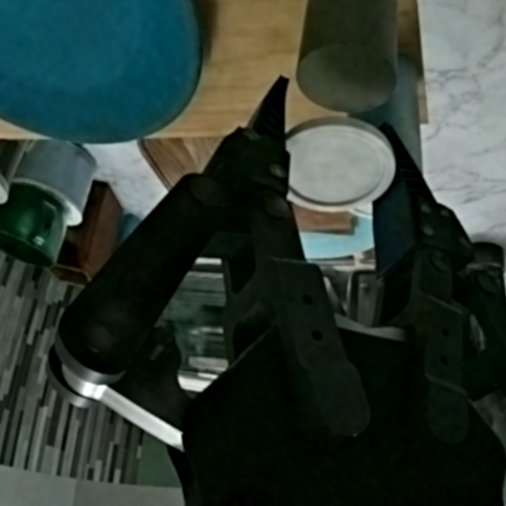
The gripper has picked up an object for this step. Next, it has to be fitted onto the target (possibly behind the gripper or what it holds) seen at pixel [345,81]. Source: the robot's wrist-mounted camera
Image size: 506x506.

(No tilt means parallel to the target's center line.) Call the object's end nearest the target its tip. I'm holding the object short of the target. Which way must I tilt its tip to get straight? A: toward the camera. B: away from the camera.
A

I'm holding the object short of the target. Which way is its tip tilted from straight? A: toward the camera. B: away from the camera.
B

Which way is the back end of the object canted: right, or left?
It's canted right.

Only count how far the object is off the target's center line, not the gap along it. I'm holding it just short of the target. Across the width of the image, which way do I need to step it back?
To the right.

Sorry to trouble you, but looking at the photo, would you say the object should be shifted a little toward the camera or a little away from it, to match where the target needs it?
toward

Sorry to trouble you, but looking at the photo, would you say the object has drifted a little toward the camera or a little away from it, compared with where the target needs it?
away

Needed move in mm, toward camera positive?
6.5 mm
